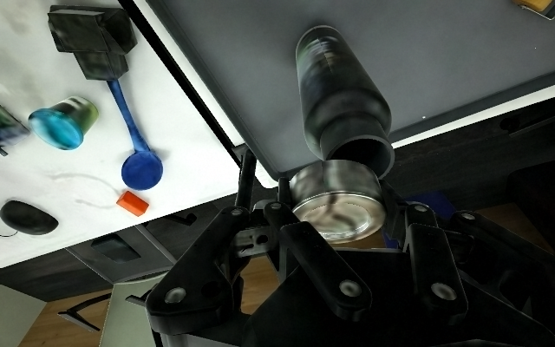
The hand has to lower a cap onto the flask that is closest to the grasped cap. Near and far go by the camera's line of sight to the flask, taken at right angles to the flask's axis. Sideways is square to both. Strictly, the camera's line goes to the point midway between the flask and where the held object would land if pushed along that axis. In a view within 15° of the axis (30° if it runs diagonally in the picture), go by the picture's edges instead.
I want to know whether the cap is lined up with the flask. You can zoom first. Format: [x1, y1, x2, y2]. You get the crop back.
[200, 80, 410, 290]
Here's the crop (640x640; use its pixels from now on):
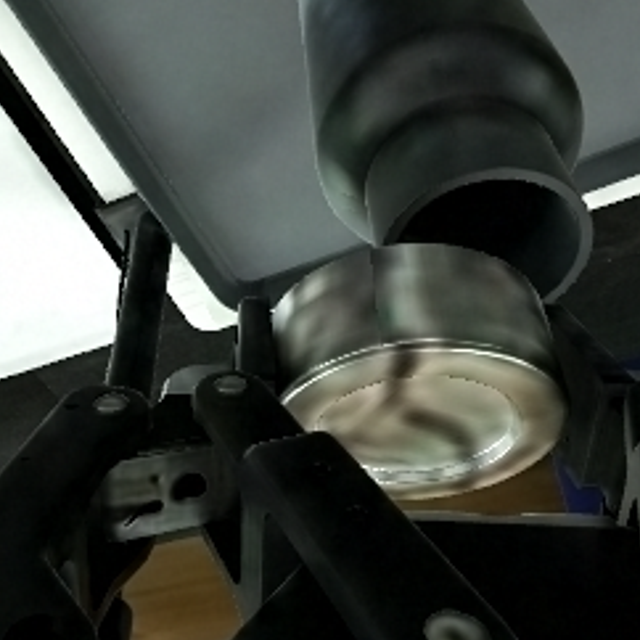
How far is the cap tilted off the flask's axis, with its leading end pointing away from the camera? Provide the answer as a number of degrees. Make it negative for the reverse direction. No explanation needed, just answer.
-6
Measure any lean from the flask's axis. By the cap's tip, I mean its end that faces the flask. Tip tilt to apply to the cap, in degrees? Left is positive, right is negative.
+3°
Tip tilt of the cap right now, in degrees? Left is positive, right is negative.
-3°
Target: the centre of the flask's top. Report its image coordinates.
(484, 256)
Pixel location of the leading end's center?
(401, 336)
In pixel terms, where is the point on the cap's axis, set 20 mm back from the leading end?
(413, 419)
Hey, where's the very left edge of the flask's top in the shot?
(380, 284)
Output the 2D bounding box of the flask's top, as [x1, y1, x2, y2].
[379, 167, 594, 331]
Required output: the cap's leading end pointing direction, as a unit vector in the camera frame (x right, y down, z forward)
[0.03, -0.75, 0.66]
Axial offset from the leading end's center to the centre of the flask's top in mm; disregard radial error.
24.3 mm
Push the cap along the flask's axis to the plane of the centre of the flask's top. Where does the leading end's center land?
(385, 261)
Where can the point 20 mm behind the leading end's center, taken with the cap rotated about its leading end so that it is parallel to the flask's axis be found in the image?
(416, 411)
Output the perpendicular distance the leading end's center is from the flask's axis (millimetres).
22.4 mm
